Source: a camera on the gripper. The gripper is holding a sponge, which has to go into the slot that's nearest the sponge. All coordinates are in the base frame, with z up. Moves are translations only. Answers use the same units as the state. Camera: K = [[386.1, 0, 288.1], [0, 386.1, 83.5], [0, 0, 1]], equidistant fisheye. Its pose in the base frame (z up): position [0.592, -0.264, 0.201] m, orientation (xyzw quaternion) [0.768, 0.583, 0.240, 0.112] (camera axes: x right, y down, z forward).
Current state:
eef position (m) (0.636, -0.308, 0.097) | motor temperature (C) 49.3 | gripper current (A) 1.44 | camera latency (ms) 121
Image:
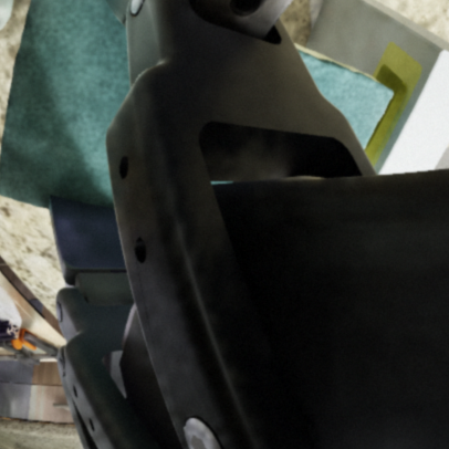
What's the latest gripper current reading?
1.44 A
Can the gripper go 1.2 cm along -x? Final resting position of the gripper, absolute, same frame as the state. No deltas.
(0.624, -0.308, 0.097)
